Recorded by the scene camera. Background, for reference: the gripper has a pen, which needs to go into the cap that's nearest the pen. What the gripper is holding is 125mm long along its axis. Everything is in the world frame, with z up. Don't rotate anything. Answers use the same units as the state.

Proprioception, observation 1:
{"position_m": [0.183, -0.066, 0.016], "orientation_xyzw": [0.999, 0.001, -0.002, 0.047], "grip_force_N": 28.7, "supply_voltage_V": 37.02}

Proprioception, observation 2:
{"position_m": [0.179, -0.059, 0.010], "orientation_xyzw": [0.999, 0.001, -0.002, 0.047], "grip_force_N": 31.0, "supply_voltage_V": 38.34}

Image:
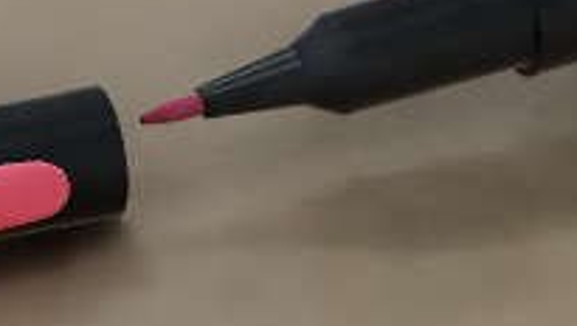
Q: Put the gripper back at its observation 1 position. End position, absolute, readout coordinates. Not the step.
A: [0.183, -0.066, 0.016]
